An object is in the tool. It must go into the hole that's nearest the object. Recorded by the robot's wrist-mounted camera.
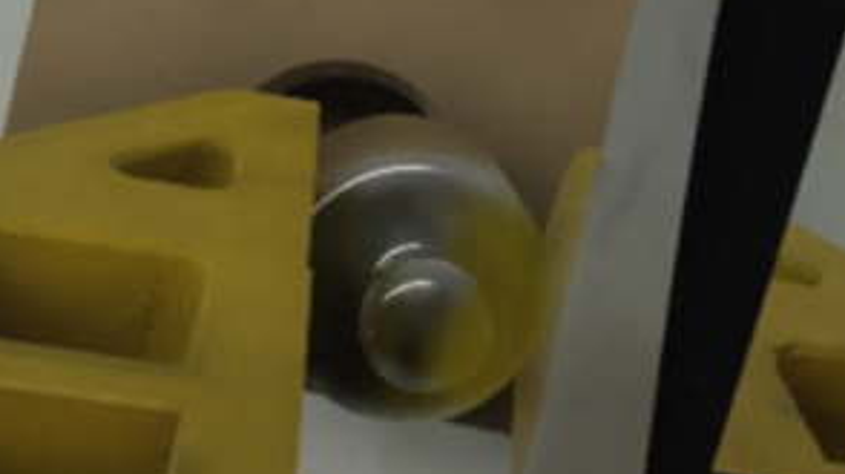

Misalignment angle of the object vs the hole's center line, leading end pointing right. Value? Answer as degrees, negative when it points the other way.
-4.6

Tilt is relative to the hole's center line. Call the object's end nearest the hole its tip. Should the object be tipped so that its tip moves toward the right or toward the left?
Its tip should move toward the right.

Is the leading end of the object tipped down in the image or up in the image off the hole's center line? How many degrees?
Up, 13.3 degrees

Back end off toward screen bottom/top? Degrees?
Toward screen bottom, 13.3°

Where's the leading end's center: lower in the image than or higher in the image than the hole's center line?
Lower

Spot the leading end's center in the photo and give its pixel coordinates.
(392, 235)

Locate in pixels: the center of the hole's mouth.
(336, 186)

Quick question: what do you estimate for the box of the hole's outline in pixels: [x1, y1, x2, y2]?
[209, 61, 462, 313]

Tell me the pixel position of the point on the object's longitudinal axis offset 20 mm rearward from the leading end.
(425, 328)

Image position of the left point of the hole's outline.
(208, 186)

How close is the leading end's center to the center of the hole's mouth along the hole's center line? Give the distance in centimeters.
Can't tell exactly from nearly end-on: probably 0 to 1.3 cm. A look from the side would settle it.

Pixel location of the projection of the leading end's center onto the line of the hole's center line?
(334, 184)

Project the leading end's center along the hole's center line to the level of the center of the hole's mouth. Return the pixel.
(391, 236)

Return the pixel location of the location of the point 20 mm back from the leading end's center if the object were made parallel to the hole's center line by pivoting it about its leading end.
(393, 233)

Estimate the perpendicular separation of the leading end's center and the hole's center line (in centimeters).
0.4 cm
